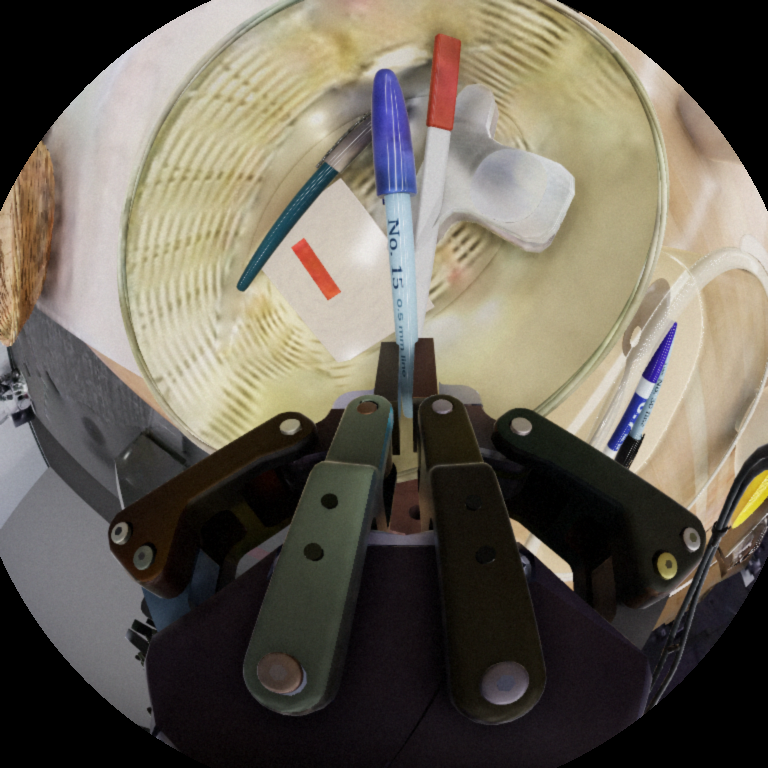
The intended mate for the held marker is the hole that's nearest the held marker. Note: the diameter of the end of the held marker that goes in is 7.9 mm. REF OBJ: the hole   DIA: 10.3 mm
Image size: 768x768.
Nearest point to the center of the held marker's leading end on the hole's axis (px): (430,418)

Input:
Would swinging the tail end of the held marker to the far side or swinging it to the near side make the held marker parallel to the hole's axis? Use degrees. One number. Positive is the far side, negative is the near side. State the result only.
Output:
-3
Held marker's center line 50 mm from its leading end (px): (404,292)
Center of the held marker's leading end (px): (410,415)
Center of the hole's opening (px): (417,512)
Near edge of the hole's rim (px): (416,519)
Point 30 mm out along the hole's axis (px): (422,477)

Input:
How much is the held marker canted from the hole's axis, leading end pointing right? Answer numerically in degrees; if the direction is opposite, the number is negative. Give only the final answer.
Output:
5

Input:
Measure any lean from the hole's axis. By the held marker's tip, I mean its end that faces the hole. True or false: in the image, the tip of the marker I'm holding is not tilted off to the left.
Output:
True
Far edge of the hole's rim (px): (418,505)
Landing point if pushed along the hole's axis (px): (403,509)
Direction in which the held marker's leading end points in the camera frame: [0.07, 0.90, 0.44]
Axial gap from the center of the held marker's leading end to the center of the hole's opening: 66.4 mm
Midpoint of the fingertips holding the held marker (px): (408,365)
